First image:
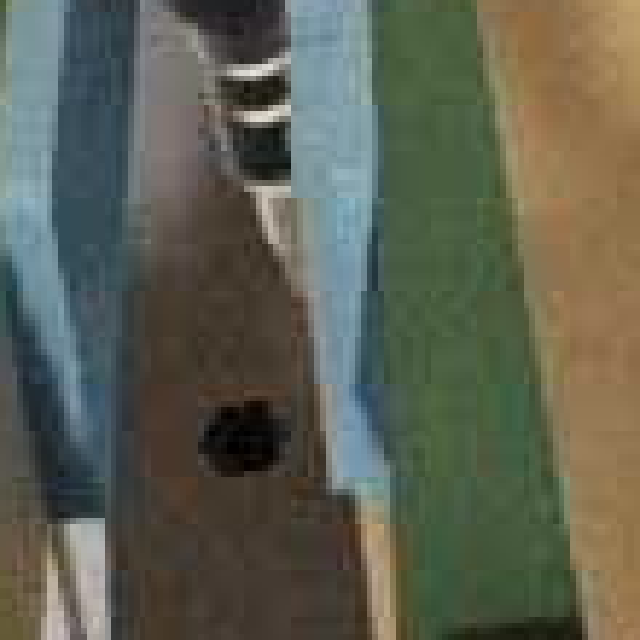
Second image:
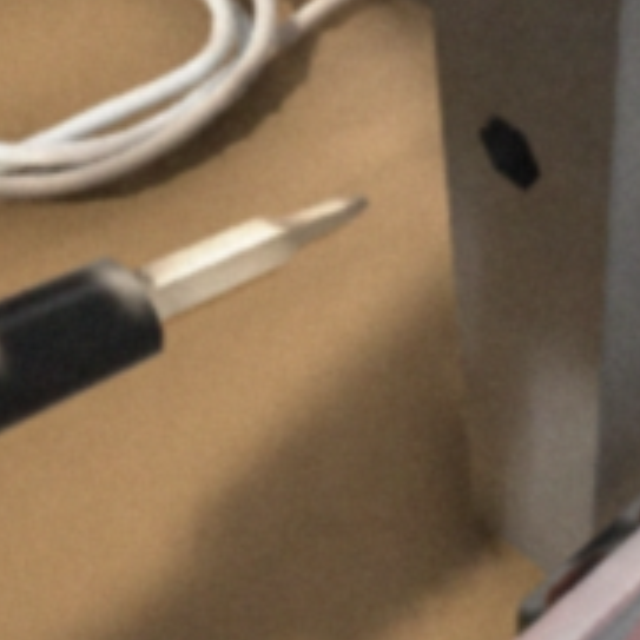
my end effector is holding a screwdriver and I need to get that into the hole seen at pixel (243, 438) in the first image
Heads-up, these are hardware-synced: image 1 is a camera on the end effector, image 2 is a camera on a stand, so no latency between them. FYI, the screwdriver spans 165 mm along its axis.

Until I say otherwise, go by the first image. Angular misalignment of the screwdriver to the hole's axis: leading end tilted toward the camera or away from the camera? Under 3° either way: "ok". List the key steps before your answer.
If it were straight, the screwdriver would be seen about 42° from end-on
It's seen about 31° from end-on
Its back end leans 42 - 31 = 11° toward the camera, so its leading end points away from the camera
=> away
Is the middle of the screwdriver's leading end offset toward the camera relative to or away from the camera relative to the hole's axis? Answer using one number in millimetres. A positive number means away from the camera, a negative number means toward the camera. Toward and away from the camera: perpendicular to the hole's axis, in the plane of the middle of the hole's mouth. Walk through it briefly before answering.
The first image: leading end at (310, 299), hole at (243, 438)
The second image: leading end at (364, 201), hole at (509, 152)
Let g be the gap along the axis, d the offset away from the first image's camera, and s the offset to the right in the first image
s ≈ 6.6 mm
In the first image it looks 7.8 mm out along the axis: 0.64 g + 0.77 d - 0.02 s = 7.8
In the second image it looks 10.8 mm out along the axis: 0.87 g + 0.37 d + 0.32 s = 10.8
Solving: g = 8.7 mm, d = 3.1 mm
=> 3.1
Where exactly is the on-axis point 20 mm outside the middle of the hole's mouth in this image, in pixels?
(199, 240)
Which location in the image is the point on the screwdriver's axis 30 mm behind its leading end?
(256, 49)
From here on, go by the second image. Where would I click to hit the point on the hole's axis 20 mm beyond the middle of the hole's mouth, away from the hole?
(284, 302)
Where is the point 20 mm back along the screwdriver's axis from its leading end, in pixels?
(106, 318)
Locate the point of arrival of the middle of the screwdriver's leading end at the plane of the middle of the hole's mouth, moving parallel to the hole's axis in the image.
(452, 145)
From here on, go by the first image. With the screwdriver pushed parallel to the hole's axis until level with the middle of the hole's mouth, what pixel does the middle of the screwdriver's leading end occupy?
(326, 381)
